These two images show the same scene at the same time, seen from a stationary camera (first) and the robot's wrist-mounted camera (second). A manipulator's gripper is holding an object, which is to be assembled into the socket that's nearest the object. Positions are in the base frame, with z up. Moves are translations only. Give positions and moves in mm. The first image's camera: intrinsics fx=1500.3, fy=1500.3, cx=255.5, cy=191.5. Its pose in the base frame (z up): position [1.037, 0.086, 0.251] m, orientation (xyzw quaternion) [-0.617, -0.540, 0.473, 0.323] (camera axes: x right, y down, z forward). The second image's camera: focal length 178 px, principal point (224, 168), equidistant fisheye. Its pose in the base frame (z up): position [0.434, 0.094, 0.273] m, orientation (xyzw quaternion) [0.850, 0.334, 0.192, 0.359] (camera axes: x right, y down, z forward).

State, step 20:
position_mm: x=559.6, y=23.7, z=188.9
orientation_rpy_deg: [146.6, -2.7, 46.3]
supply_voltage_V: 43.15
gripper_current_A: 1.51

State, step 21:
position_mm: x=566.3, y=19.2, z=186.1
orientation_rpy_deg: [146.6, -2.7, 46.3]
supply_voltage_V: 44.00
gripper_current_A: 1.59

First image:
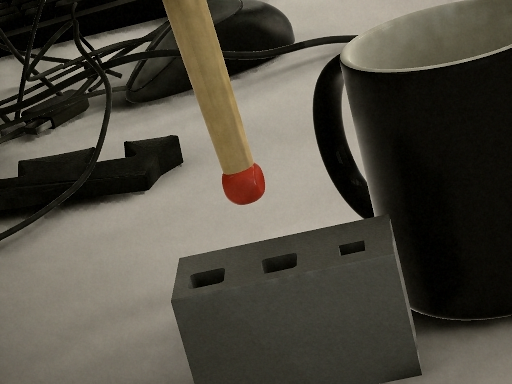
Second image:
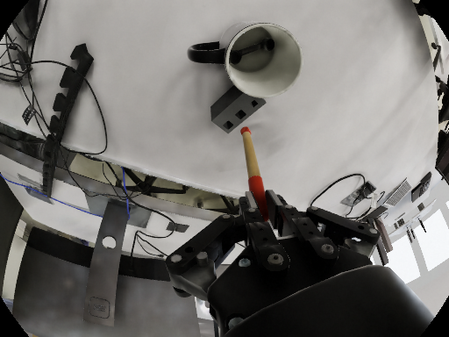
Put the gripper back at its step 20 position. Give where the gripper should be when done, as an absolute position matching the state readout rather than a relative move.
x=559.6, y=23.7, z=188.9

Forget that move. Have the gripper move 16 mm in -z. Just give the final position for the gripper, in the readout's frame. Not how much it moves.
x=566.3, y=19.2, z=170.1
